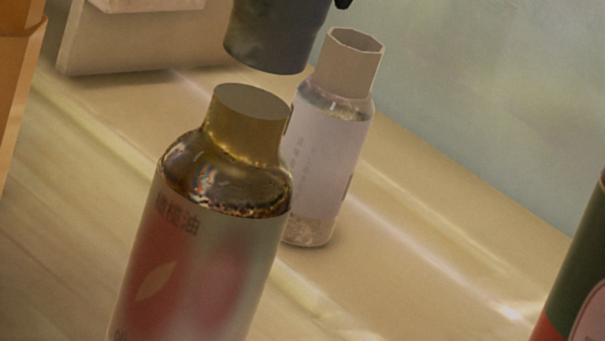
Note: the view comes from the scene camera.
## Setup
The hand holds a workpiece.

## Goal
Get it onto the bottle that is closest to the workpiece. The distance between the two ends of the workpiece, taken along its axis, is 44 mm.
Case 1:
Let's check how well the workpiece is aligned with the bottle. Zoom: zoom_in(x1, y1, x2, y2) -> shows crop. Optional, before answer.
zoom_in(140, 0, 350, 210)
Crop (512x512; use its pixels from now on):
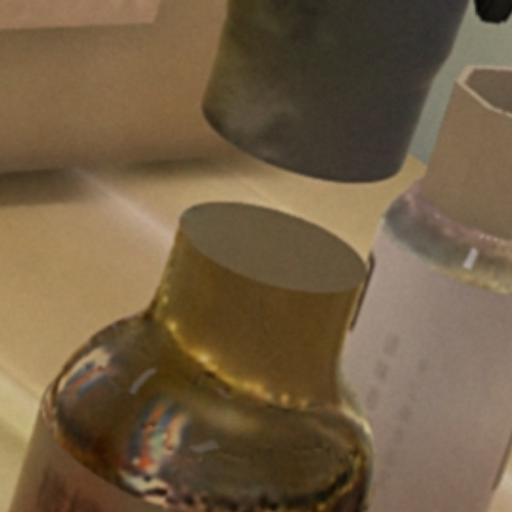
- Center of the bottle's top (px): [273, 246]
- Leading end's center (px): [302, 134]
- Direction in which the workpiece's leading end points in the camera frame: [-0.29, 0.86, 0.43]
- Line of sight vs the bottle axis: 68.1 degrees
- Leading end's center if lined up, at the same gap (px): [306, 144]
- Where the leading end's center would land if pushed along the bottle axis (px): [269, 236]
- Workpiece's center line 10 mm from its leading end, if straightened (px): [324, 63]
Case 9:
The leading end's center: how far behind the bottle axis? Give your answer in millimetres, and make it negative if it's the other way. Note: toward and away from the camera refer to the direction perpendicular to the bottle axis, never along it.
3
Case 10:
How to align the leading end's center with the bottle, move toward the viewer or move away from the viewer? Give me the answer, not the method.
Toward
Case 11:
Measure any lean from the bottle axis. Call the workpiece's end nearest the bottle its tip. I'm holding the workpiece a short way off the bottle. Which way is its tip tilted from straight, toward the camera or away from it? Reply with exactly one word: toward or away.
away
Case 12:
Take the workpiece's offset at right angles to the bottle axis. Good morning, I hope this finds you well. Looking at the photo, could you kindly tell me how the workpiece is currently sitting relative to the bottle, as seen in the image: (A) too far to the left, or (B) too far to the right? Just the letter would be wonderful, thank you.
A
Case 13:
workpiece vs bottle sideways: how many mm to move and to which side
1 mm, right
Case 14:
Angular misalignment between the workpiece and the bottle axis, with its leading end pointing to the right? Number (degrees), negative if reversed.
0.0
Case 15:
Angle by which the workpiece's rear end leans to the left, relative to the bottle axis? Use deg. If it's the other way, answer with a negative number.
0.0
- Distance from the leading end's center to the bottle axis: 3 mm
